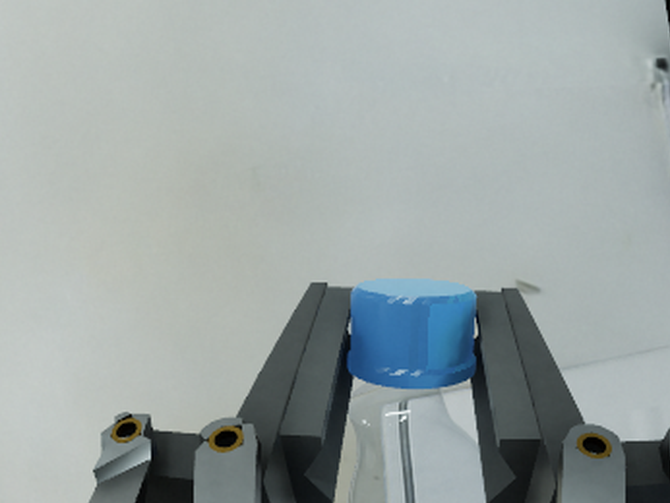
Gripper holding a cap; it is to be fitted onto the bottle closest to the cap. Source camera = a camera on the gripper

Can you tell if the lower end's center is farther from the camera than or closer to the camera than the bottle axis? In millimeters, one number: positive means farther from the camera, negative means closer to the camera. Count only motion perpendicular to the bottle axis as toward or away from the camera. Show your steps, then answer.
Lower end at (411, 366), bottle at (392, 395)
Gap along the axis ≈ 8.1 mm
Pushed straight on, it lands at (418, 392)
Its miss has a component of 5.3 px closer to the camera
Scale that way ≈ 1.92 px/mm
Offset = 5.3 / 1.92 = 2.8 mm
Answer: -2.8

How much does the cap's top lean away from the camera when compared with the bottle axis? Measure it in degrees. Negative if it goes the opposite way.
+8

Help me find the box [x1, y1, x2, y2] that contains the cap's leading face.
[347, 348, 475, 389]

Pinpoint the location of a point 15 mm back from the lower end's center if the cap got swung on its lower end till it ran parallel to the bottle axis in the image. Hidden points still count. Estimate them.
(396, 314)
